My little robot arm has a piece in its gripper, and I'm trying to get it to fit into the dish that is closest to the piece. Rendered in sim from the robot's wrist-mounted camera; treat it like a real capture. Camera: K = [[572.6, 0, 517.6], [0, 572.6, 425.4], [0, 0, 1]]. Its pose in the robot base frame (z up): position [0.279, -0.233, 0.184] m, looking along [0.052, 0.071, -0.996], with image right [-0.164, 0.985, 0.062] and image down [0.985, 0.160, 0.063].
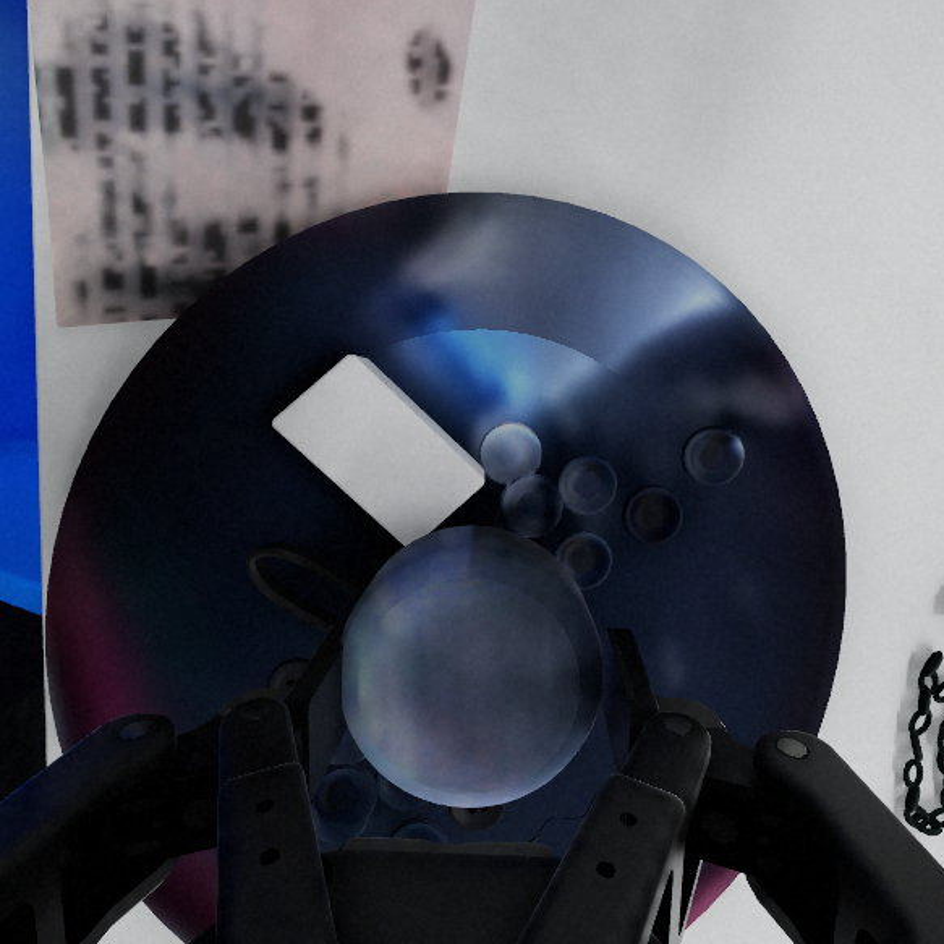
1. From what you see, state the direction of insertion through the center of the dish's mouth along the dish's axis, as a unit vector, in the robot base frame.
[0.00, 0.00, -1.00]
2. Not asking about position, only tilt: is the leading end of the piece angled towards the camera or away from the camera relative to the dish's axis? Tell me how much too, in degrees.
0°
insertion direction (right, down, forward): [-0.06, -0.06, 1.00]
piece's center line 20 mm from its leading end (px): (467,678)
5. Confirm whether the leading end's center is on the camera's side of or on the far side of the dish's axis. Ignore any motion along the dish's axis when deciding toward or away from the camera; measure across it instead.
camera's side
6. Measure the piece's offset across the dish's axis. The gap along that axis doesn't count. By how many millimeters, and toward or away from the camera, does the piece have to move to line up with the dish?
2.3 mm away from the camera.
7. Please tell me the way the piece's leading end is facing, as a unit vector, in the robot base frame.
[-0.01, 0.06, -1.00]
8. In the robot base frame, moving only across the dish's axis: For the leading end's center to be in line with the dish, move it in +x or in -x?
+x
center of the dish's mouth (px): (466,630)
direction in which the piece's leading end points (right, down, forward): [0.00, -0.06, 1.00]
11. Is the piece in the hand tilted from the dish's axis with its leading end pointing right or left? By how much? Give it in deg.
right, 4°
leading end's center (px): (473,641)
